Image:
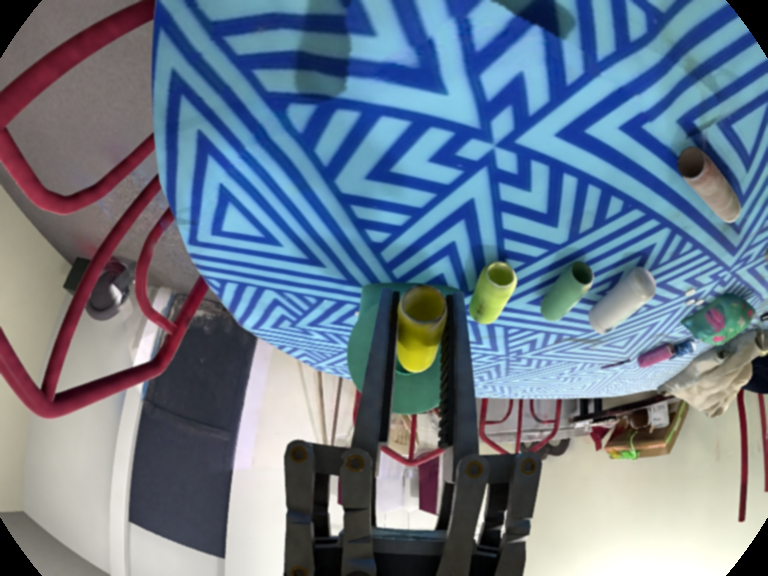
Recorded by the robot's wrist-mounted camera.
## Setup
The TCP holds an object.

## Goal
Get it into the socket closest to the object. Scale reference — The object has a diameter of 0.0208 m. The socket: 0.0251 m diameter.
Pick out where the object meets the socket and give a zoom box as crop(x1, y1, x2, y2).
crop(300, 250, 480, 430)
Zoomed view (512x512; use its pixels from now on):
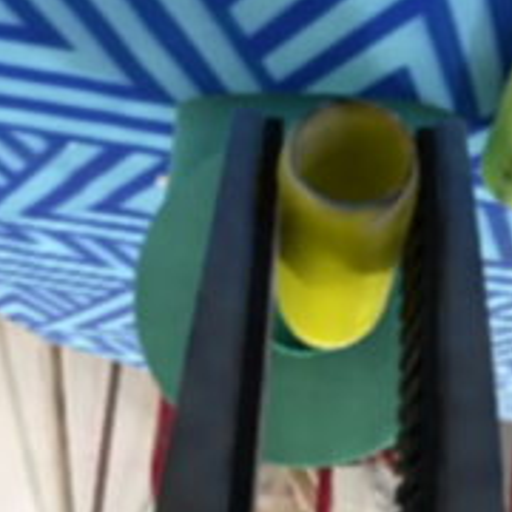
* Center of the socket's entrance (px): (303, 297)
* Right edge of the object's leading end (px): (375, 304)
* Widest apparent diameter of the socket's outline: 117 px
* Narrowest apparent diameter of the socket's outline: 115 px
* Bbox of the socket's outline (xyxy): [245, 239, 361, 354]
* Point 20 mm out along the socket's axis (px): (300, 296)
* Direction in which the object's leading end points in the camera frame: [0.04, 0.56, 0.82]
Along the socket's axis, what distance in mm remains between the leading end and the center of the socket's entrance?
Hard to tell from nearly end-on: probably 5 to 25 mm. A look from the side would settle it.
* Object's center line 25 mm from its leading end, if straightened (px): (329, 304)
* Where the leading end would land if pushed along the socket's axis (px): (329, 304)
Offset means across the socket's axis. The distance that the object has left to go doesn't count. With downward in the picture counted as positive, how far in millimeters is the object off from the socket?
+2 mm
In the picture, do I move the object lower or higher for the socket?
Move it higher in the picture.
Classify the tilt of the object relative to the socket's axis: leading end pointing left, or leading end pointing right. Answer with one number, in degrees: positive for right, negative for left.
-3.5
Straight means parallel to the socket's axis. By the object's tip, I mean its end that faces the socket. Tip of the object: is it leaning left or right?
Left.
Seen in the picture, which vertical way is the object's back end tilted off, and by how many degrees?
Up, 21.5°
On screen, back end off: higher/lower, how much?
Higher, 21.5°
